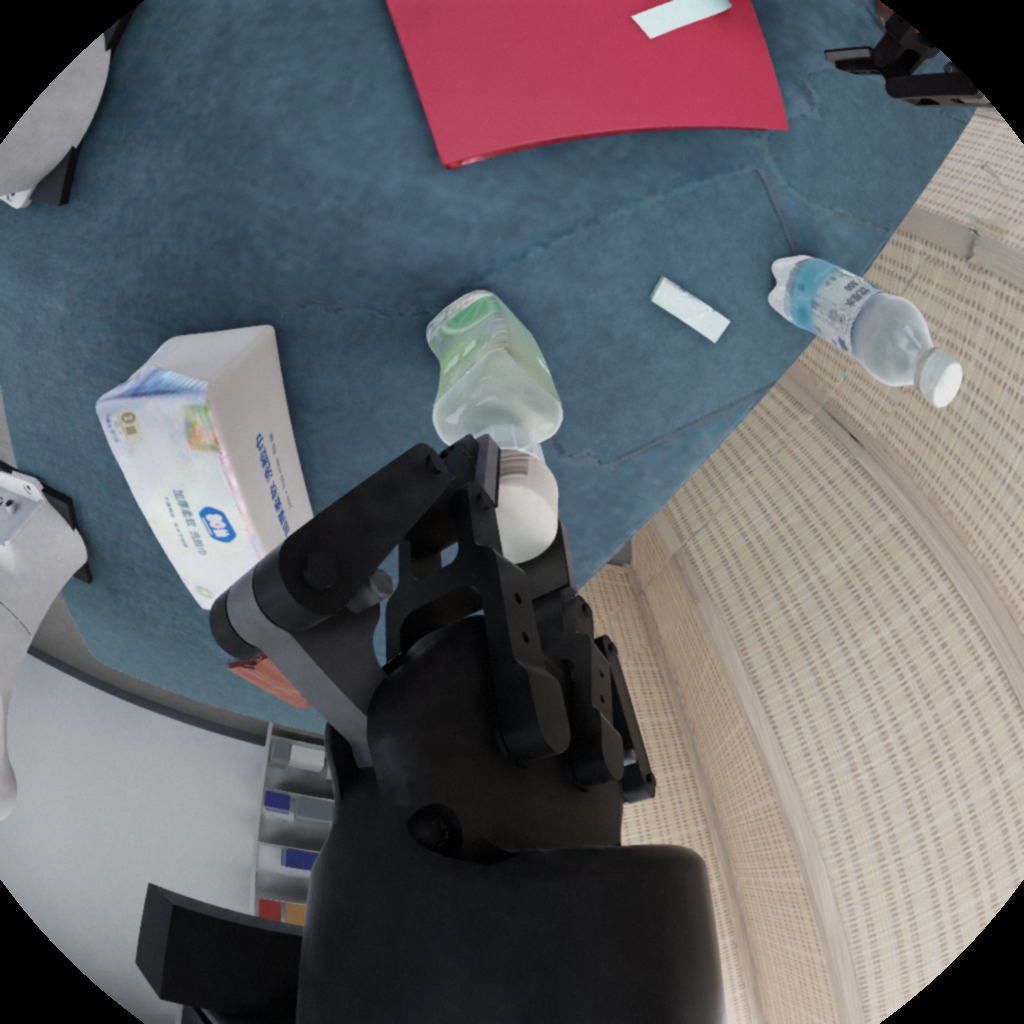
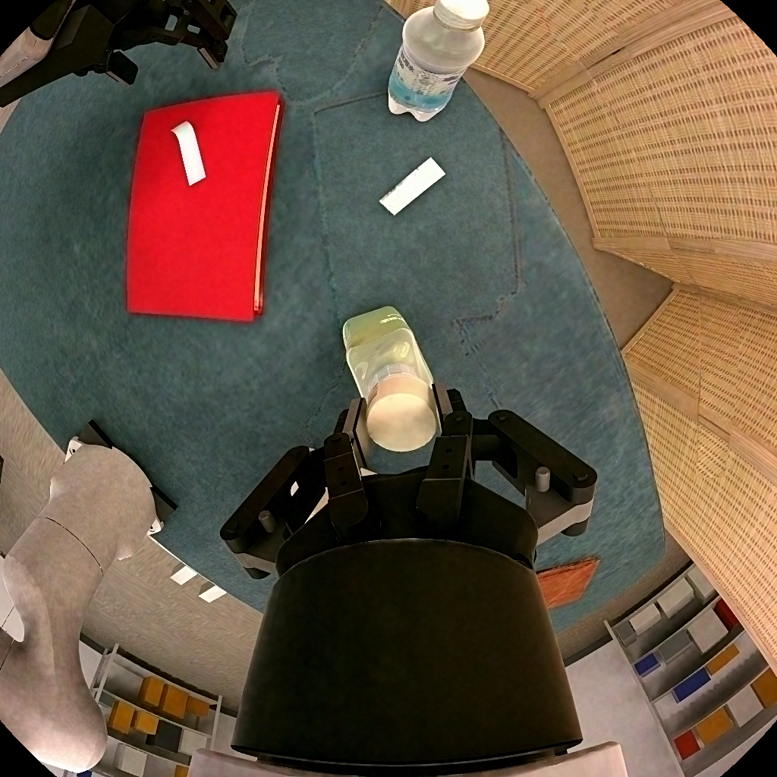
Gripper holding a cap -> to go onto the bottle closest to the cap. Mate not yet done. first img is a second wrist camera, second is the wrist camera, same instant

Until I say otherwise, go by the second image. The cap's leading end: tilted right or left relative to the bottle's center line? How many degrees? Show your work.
Leading end at (401, 404)
20 mm back along its center line: (401, 425)
If it were straight, that would be at (406, 421)
The difference has a component of 5.9 px left
At about 1.94 px/mm, that's 5.9 / 1.94 = 3.0 mm
Its rear end leans asin(3.0 / 20) = 9° that way, so its leading end points right
So: Right, 9°
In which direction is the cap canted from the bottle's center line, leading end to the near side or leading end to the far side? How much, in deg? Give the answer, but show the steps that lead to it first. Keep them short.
Leading end at (401, 404)
20 mm back along its center line: (401, 425)
If it were straight, that would be at (406, 421)
The difference has a component of 2.8 px to the far side
At about 1.69 px/mm, that's 2.8 / 1.69 = 1.7 mm
Its rear end leans asin(1.7 / 20) = 5° that way, so its leading end points to the near side
So: Near side, 5°
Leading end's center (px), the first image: (506, 493)
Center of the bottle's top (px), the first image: (505, 481)
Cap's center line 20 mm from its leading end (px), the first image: (502, 527)
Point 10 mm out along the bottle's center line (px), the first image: (508, 497)
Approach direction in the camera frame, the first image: [-0.09, -0.68, 0.73]
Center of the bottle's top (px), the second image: (399, 399)
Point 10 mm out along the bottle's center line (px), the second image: (401, 406)
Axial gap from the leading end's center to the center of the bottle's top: 7.0 mm
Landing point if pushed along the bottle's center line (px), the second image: (400, 399)
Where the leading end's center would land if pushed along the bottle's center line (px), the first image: (505, 481)
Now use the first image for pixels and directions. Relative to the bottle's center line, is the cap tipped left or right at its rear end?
Left
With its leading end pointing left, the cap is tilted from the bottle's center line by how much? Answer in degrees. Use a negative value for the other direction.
-9
